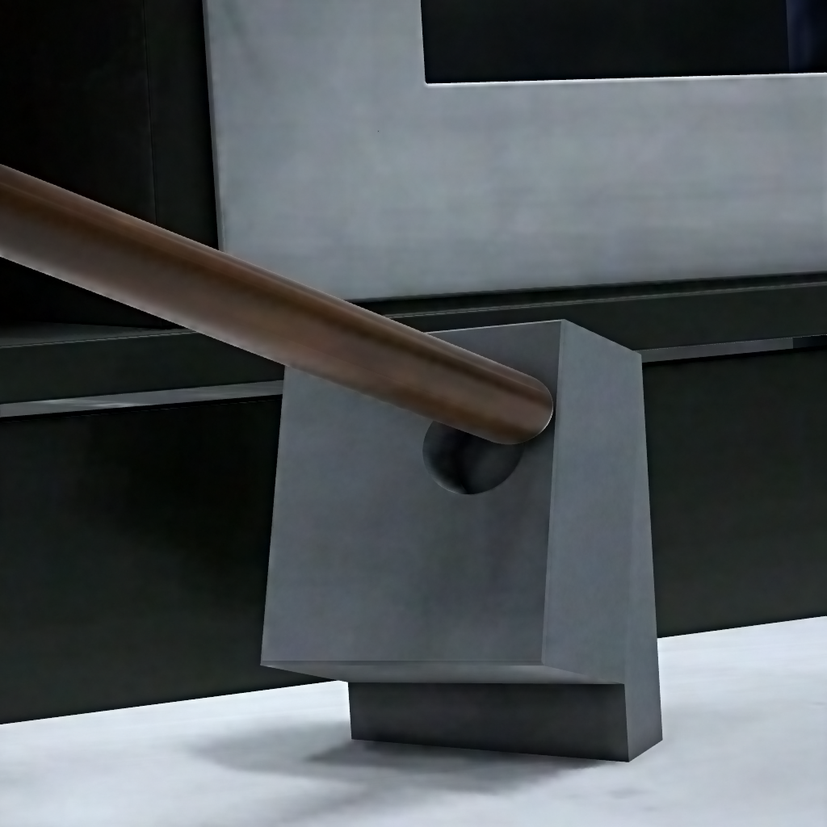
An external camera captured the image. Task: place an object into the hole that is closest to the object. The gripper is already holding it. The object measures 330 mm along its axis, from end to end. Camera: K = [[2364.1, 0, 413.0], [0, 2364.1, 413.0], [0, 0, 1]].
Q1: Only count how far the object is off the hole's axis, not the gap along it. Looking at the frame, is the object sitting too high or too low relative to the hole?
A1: Too high

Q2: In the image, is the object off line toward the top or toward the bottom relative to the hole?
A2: Toward the top

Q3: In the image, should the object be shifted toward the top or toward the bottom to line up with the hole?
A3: Toward the bottom

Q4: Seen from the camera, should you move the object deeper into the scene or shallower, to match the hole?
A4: Deeper

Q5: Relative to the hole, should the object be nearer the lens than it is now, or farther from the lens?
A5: Farther

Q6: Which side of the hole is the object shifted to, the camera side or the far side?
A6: The camera side, 7.7 mm.
